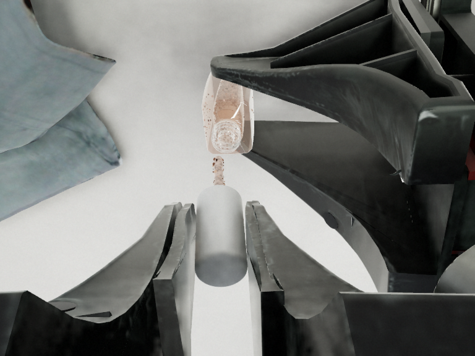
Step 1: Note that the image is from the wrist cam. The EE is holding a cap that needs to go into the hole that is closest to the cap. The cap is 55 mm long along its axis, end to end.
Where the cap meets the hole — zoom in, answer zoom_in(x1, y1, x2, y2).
zoom_in(150, 100, 270, 220)
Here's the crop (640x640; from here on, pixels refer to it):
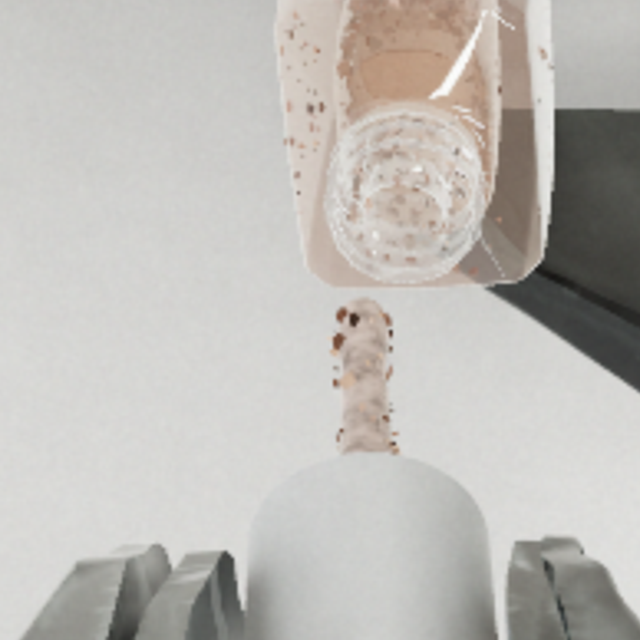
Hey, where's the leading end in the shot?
[361, 316]
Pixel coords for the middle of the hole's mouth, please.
[401, 224]
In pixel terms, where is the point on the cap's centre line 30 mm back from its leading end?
[369, 605]
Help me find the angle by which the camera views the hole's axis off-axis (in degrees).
30°
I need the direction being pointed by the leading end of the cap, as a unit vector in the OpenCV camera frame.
[-0.05, -0.60, 0.80]
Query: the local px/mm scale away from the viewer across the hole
11.8
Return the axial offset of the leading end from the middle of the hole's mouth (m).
0.014 m
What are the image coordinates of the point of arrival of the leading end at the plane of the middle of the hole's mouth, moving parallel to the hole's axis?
[380, 217]
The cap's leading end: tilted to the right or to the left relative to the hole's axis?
left
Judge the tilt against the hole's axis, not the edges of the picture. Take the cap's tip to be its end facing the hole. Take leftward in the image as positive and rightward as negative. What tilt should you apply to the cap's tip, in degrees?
-7°
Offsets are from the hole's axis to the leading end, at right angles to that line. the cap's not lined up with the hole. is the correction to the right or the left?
to the right
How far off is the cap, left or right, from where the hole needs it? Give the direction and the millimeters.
2 mm left
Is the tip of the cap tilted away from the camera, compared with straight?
No
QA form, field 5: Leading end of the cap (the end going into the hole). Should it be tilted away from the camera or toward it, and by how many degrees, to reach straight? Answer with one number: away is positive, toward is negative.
2°
